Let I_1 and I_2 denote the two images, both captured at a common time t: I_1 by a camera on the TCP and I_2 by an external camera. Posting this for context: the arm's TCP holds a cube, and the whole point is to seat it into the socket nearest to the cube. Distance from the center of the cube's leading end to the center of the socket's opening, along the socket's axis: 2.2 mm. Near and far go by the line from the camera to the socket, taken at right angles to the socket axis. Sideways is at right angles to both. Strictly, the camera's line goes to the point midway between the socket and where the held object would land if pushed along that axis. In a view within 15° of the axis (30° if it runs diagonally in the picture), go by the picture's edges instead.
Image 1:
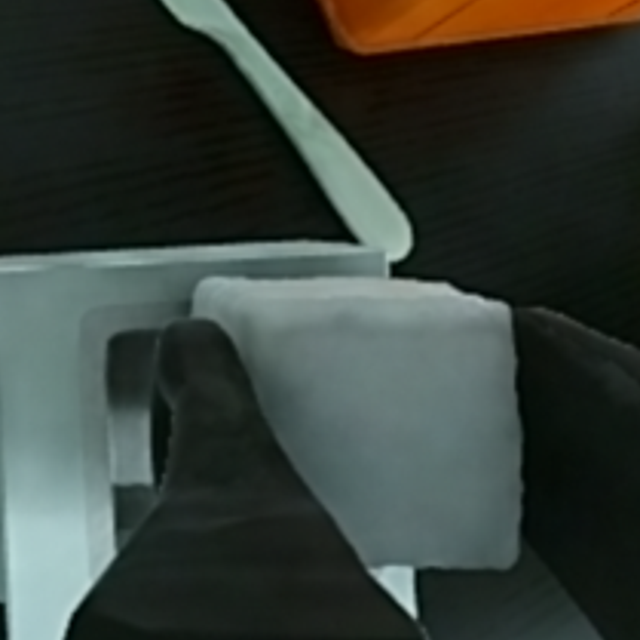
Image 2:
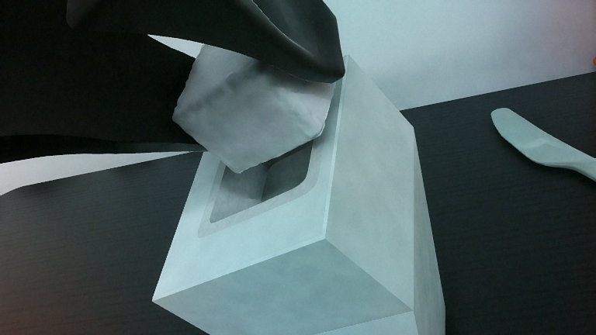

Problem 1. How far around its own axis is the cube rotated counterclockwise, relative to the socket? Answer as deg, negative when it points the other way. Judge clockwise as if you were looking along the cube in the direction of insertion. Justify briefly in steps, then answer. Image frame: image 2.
Across its leading end, its midline runs from [251, 137] to [338, 93]
Matched to the socket, that would run from [250, 140] to [338, 90]
So it's rolled about 3° clockwise
So: -3

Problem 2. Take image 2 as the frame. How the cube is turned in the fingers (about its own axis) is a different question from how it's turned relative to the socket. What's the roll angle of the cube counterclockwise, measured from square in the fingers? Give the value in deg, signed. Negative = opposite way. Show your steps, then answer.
Across its leading end, its midline runs from [251, 137] to [338, 93]
Square in the fingers, that would run from [251, 138] to [338, 92]
So it's rolled about 1° clockwise
So: -1

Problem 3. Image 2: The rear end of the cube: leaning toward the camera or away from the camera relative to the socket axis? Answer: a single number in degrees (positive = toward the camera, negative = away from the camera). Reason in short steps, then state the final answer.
If it were straight, the cube would be seen about 64° from end-on
It's seen about 64° from end-on
Its rear end leans 64 - 64 = 0°
So: 0

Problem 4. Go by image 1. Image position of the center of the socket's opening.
[230, 444]

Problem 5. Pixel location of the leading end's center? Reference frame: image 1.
[300, 387]

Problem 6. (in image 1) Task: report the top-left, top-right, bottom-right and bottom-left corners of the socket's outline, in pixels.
[101, 329], [341, 316], [360, 560], [116, 574]

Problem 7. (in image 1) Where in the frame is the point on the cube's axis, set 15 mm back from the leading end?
[338, 408]

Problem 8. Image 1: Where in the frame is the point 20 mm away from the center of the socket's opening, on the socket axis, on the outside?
[272, 485]

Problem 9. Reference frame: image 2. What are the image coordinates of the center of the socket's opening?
[265, 156]

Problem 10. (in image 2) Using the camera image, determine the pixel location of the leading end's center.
[292, 116]

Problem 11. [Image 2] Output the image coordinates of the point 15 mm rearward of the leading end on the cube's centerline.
[255, 82]

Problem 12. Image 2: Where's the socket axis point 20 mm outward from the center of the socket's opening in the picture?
[214, 112]

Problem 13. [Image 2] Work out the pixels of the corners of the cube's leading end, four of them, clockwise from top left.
[264, 100], [347, 53], [329, 138], [237, 179]

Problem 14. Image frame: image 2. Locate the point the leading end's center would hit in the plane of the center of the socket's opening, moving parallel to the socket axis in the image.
[297, 121]

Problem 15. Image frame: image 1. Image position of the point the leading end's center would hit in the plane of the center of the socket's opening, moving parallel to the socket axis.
[295, 384]

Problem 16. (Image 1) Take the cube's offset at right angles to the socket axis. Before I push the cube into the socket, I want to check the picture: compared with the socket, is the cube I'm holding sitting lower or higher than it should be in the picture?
higher
